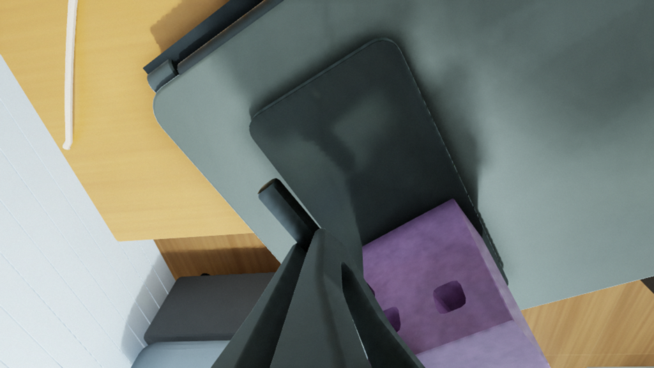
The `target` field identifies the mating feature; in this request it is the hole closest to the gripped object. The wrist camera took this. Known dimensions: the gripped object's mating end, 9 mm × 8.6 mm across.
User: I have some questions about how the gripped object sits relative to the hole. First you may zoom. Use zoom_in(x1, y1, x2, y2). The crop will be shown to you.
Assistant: zoom_in(340, 260, 440, 360)
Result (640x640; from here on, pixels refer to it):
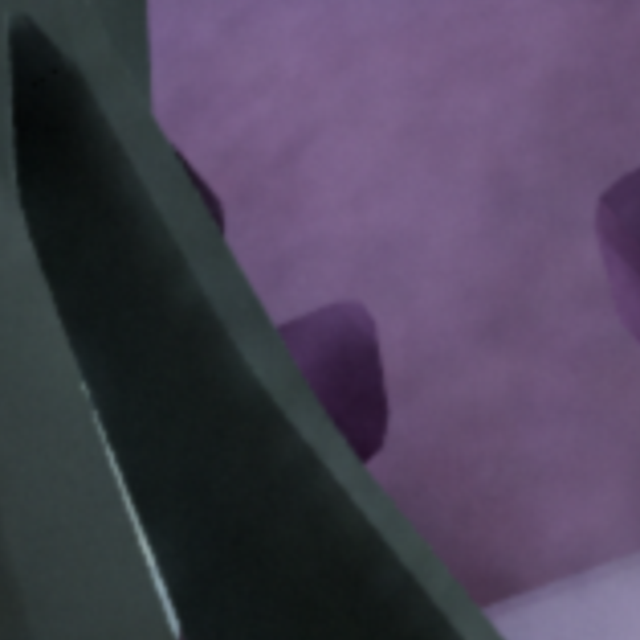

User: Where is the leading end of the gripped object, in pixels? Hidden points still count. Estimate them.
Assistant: (174, 271)

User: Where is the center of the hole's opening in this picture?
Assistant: (303, 400)

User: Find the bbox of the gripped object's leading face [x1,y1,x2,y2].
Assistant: [118, 204, 232, 342]

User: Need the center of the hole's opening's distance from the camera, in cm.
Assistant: 14.5 cm

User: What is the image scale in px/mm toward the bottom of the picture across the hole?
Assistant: 15.9

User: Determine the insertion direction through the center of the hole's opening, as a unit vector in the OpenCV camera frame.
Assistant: [0.63, 0.68, 0.37]

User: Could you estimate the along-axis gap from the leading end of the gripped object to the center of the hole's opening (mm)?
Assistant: 14.3 mm

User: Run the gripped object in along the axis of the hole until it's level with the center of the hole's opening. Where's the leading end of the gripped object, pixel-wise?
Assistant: (303, 392)

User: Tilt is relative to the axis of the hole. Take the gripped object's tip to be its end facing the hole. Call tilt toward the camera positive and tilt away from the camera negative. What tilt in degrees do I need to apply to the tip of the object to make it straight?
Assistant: -8°

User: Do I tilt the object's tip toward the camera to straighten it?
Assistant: No.

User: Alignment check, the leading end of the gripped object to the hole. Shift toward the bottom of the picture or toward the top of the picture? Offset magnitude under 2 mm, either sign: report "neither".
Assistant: neither

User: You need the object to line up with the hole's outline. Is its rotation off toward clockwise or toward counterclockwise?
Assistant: It's off toward counterclockwise.

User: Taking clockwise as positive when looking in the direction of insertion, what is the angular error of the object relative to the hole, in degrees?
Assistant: -4°

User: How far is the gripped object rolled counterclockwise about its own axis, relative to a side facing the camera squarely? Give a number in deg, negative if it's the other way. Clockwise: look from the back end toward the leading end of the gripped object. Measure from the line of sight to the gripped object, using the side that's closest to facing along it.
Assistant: -27
